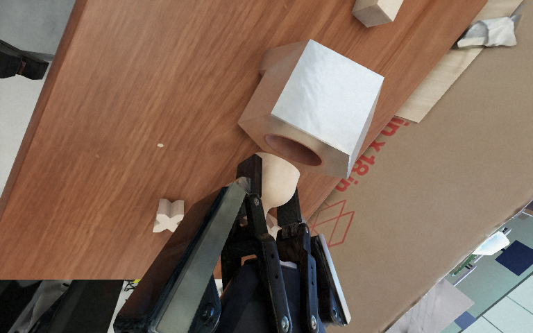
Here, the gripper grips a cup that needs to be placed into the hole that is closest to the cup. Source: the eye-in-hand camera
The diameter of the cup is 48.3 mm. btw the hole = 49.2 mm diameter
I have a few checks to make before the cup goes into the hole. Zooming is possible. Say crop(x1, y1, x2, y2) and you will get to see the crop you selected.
crop(220, 110, 340, 230)
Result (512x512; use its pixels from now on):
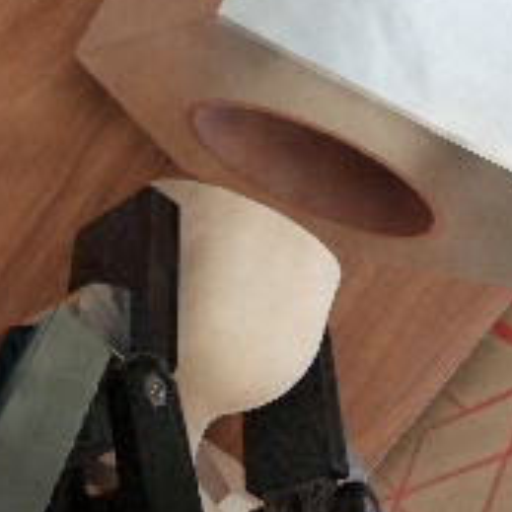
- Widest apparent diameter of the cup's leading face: 216 px
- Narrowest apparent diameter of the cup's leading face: 70 px
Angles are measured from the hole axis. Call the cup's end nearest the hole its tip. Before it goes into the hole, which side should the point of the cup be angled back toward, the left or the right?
It should be angled back toward the right.
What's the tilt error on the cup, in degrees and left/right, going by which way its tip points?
2° left
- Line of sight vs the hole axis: 73°
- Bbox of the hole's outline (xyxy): [194, 106, 433, 236]
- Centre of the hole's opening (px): [309, 176]
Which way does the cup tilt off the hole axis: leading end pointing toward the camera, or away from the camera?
Away
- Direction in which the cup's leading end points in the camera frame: [0.41, -0.86, 0.30]
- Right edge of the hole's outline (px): [427, 232]
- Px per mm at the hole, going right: 5.2
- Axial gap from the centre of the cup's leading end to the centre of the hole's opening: 13.1 mm
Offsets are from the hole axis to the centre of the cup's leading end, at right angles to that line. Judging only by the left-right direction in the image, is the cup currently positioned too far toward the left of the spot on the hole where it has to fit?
Yes
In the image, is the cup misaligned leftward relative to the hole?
Yes
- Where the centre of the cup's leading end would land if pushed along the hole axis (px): [265, 183]
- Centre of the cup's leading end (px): [239, 236]
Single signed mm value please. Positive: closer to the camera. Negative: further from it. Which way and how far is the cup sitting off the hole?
-18.9
